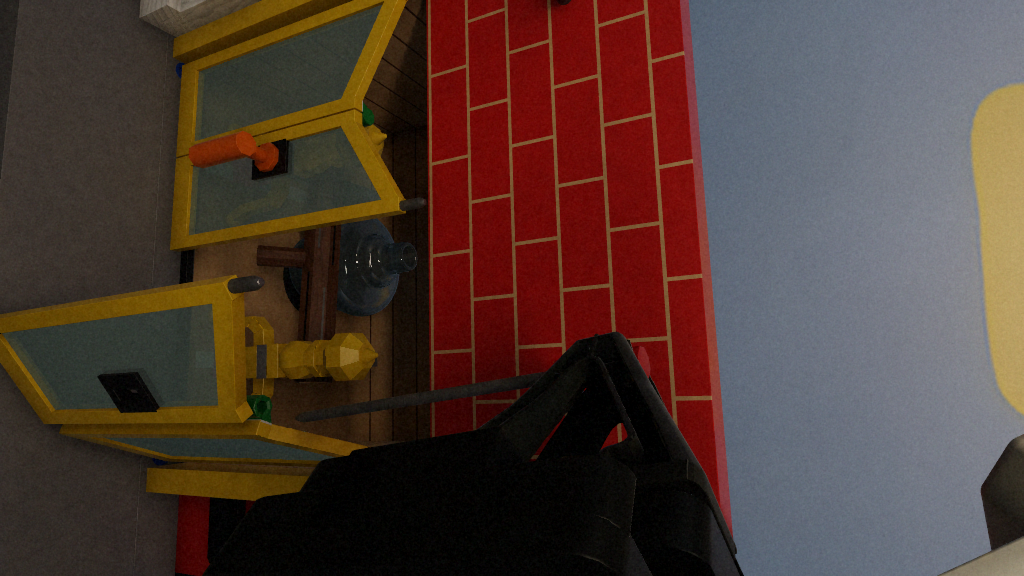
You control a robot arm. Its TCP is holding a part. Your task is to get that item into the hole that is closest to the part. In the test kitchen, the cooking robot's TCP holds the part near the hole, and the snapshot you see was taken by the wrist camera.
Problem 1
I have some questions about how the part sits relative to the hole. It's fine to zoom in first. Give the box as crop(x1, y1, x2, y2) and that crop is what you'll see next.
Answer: crop(240, 340, 380, 480)
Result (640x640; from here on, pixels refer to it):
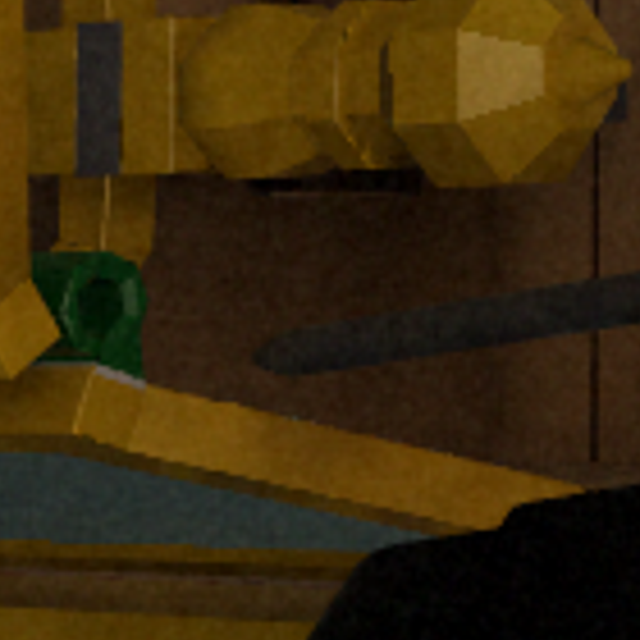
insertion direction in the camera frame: [-0.89, 0.10, 0.44]
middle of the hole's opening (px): (107, 304)
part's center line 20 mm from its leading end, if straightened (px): (441, 357)
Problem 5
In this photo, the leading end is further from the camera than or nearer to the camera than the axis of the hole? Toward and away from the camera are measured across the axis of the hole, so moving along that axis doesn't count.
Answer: further
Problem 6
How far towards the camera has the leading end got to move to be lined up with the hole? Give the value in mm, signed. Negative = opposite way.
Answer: 2
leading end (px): (258, 358)
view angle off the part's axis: 41 deg
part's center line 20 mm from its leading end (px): (430, 330)
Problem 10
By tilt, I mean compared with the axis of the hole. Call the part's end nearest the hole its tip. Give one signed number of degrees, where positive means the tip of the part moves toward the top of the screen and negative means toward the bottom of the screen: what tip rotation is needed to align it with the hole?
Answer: 6
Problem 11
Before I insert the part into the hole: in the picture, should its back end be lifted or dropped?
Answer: Dropped
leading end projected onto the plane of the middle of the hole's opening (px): (125, 358)
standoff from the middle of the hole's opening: 16 mm
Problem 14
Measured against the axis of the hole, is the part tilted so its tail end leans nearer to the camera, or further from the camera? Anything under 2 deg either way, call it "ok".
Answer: nearer
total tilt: 7 deg
